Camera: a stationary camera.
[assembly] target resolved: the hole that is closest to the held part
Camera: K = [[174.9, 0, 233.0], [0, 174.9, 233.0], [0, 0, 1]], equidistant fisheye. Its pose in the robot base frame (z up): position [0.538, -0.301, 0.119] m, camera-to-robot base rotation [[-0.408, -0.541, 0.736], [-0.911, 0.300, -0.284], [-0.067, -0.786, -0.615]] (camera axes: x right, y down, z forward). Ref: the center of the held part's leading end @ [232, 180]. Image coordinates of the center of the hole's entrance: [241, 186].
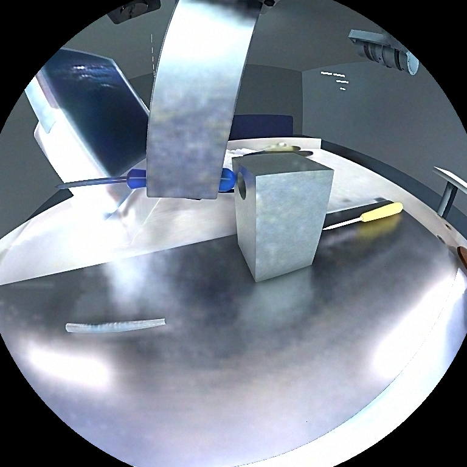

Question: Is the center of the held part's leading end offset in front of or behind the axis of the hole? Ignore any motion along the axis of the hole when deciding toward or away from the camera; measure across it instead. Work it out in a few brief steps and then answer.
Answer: Leading end at [232, 180], hole at [241, 186]
Gap along the axis ≈ 1.3 mm
Pushed straight in, it lands at [235, 179]
Its miss has a component of 4.9 px away from the viewer
Scale that way ≈ 0.53 px/mm
Offset = 4.9 / 0.53 = 9.2 mm
Answer: behind
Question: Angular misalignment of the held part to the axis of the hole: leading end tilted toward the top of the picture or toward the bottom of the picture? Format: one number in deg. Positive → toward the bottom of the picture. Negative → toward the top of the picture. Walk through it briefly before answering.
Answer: Leading end at [232, 180]
50 mm back along its center line: [128, 179]
If it were straight, that would be at [133, 201]
The difference has a component of 22.4 px toward the top of the picture
At about 2.07 px/mm, that's 22.4 / 2.07 = 10.8 mm
Its back end leans asin(10.8 / 50) = 12° that way, so its leading end points toward the bottom of the picture
Answer: +12
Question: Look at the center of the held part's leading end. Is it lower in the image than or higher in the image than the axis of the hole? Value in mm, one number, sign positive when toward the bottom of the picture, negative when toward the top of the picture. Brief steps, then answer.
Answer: Leading end at [232, 180], hole at [241, 186]
Gap along the axis ≈ 1.3 mm
Pushed straight in, it lands at [235, 179]
Its miss has a component of 7.0 px toward the top of the picture
Scale that way ≈ 2.13 px/mm
Offset = 7.0 / 2.13 = 3.3 mm
Answer: -3.3
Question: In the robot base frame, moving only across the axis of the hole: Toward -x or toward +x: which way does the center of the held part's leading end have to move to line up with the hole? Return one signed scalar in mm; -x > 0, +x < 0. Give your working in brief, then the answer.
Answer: Move toward the bottom of the picture ≈ 3.3 mm, along [-0.37, 0.06, -0.93]
Move away from the viewer ≈ -9.3 mm, along [0.91, -0.15, -0.38]
x: 3.3 × -0.37 + -9.3 × 0.91 = -9.7 mm
Answer: +9.7
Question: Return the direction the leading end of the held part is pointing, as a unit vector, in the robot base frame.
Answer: [-0.17, -0.96, -0.23]
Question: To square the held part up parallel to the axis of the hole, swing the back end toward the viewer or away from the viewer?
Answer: away
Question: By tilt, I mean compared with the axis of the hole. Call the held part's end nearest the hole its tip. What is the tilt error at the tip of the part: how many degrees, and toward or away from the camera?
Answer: 5° away from the camera
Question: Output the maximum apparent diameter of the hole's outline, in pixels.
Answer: 28
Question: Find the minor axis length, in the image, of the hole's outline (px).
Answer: 7
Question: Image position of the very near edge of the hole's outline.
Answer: [245, 185]
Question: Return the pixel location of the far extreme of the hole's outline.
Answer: [238, 186]
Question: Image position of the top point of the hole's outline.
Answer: [239, 171]
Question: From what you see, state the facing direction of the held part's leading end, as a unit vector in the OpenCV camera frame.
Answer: [0.96, -0.02, 0.29]
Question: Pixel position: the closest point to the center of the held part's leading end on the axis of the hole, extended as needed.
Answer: [238, 186]
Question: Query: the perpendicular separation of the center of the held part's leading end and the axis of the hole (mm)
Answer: 9.9
